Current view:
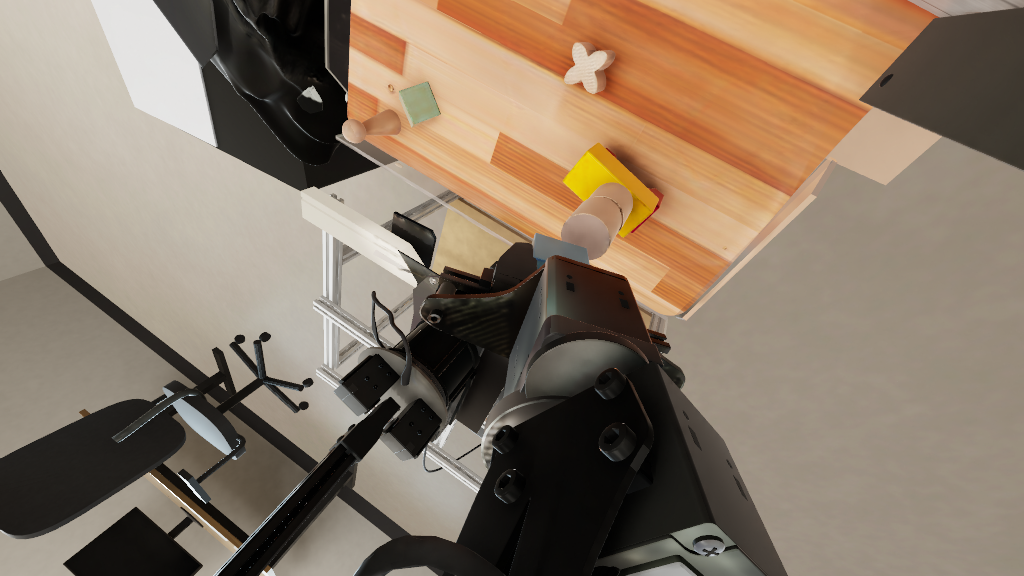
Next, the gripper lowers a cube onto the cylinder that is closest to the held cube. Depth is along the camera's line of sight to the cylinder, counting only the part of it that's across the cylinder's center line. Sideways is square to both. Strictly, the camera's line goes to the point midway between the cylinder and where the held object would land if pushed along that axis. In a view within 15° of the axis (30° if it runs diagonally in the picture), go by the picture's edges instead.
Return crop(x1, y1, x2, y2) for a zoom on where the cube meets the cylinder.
crop(450, 190, 620, 360)
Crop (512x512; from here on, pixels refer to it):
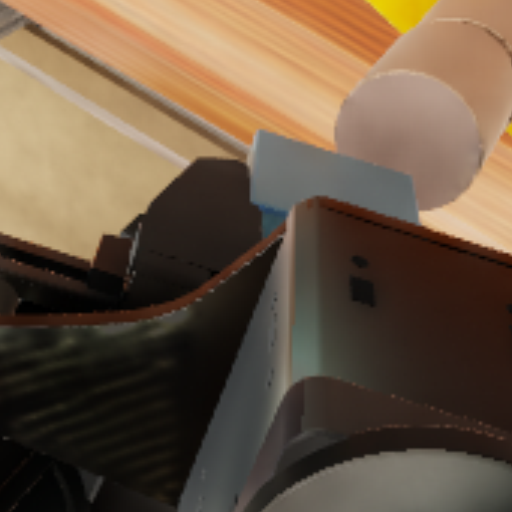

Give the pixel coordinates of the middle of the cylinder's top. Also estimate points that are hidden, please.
(405, 144)

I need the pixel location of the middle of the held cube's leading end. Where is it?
(307, 221)

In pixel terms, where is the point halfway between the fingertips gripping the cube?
(309, 243)

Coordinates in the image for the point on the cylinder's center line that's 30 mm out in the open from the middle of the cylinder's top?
(354, 214)

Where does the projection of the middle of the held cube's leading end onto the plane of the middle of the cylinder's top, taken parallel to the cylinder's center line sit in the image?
(347, 171)

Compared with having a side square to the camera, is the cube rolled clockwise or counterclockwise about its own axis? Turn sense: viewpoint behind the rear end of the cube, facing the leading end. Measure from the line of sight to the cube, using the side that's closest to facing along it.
Clockwise

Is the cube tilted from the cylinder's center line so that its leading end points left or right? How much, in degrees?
Left, 17°

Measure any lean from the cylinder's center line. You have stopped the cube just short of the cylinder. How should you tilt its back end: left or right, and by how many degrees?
Left, 17°

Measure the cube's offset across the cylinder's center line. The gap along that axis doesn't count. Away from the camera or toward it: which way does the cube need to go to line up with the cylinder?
toward

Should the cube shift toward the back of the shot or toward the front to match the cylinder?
Toward the front

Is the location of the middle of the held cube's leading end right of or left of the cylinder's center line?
Left

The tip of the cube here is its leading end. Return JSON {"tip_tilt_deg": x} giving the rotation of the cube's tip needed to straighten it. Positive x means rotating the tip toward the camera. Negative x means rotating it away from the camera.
{"tip_tilt_deg": 11}

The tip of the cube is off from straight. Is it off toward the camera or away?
away
